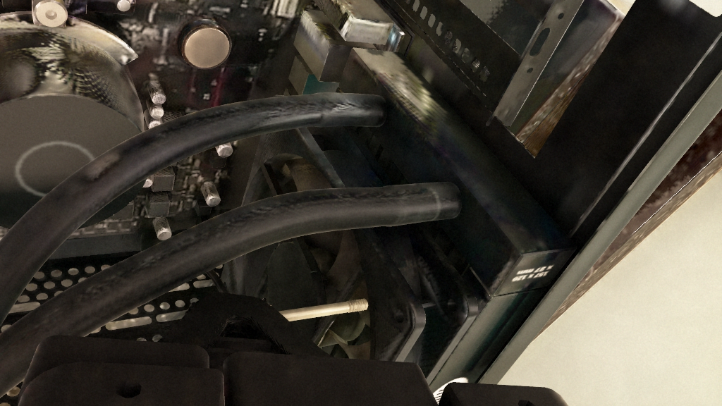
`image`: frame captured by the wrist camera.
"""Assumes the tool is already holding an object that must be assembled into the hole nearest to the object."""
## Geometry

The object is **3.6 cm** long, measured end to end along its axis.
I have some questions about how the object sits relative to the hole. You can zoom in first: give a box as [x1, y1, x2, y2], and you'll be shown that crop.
[270, 180, 450, 360]
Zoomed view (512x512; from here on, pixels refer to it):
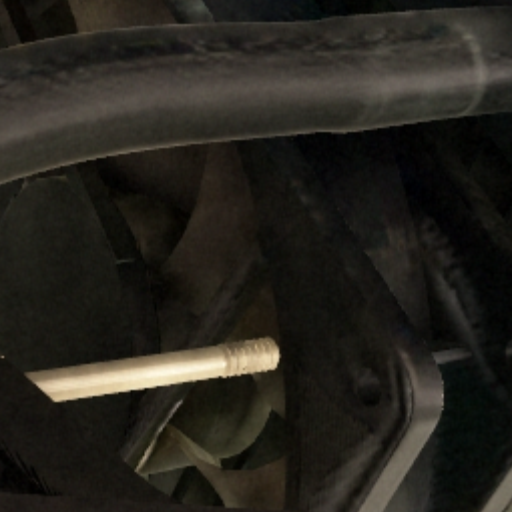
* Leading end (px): (273, 353)
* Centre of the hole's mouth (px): (368, 387)
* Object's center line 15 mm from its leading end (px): (145, 371)
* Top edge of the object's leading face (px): (270, 336)
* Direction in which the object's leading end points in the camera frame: [0.86, -0.04, 0.51]
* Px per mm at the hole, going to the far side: 5.3
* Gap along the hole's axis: 9.2 mm
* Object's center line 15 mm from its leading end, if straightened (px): (147, 374)
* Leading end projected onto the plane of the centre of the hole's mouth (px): (345, 340)
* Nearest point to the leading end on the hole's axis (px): (296, 401)
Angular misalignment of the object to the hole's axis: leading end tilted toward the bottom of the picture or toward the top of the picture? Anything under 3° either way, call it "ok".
ok
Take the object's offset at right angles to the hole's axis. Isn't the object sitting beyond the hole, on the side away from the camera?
Yes
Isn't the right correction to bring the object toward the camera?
Yes
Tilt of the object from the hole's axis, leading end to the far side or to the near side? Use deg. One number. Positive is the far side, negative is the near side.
-1
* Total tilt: 2°
